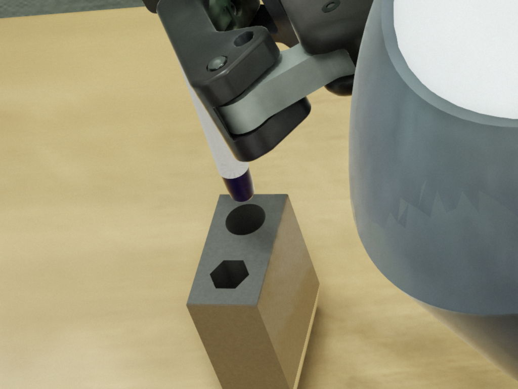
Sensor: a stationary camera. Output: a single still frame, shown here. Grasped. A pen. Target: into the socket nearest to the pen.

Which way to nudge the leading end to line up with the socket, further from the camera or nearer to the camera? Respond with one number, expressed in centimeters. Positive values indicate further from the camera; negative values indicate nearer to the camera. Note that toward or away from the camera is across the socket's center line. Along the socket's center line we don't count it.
0.19

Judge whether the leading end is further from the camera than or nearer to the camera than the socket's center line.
Nearer
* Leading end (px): (244, 196)
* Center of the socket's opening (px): (245, 219)
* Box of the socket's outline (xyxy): [225, 203, 265, 235]
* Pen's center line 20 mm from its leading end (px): (229, 155)
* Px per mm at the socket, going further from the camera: 2.1
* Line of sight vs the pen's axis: 46 degrees
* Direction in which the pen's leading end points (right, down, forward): [0.23, 0.68, 0.70]
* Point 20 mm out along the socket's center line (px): (230, 179)
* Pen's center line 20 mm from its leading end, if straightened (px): (228, 155)
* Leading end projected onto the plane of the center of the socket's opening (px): (253, 220)
